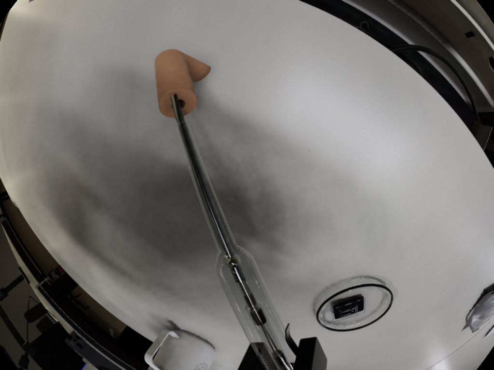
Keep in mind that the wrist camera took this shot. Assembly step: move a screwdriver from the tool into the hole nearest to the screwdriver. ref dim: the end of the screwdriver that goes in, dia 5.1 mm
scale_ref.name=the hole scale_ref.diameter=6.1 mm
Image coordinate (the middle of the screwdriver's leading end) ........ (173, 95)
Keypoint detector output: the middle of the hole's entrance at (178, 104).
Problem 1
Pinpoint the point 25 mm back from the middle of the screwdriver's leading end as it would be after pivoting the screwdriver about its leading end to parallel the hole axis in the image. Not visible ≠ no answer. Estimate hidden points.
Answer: (184, 146)

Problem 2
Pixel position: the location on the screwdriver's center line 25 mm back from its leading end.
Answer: (191, 152)

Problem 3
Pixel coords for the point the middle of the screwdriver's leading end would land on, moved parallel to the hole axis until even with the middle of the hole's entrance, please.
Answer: (172, 92)

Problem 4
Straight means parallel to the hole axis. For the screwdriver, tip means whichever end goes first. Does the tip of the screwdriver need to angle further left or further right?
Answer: Further right

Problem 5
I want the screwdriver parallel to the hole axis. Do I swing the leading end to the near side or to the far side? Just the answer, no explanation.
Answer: Far side

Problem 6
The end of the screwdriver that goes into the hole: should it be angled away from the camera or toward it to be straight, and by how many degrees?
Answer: Away from the camera, 14°

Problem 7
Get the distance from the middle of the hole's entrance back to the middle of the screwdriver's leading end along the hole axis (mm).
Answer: 1.5

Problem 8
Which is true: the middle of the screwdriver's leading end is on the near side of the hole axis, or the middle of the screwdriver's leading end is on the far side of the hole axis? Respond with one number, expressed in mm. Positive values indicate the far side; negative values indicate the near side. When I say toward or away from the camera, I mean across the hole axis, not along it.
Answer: -7.5

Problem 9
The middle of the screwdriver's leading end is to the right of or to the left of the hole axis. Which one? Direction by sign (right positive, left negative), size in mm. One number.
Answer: -1.3

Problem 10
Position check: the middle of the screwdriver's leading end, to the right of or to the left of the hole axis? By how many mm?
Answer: 1.3 mm left
